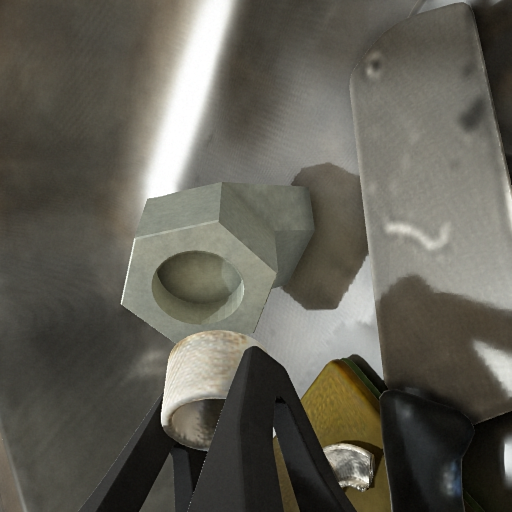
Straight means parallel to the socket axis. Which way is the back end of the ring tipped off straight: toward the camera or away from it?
The back end is tipped away from the camera.

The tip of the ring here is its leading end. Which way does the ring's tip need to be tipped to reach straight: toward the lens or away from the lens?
Away from the lens, by 8.8°.

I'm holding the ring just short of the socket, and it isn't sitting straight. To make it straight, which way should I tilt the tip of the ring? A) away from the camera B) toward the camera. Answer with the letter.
A

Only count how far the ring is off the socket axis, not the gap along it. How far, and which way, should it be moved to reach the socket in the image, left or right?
8.8 mm left

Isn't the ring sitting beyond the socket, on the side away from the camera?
No

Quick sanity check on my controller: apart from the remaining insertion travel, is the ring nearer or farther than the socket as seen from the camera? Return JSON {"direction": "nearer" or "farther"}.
{"direction": "nearer"}
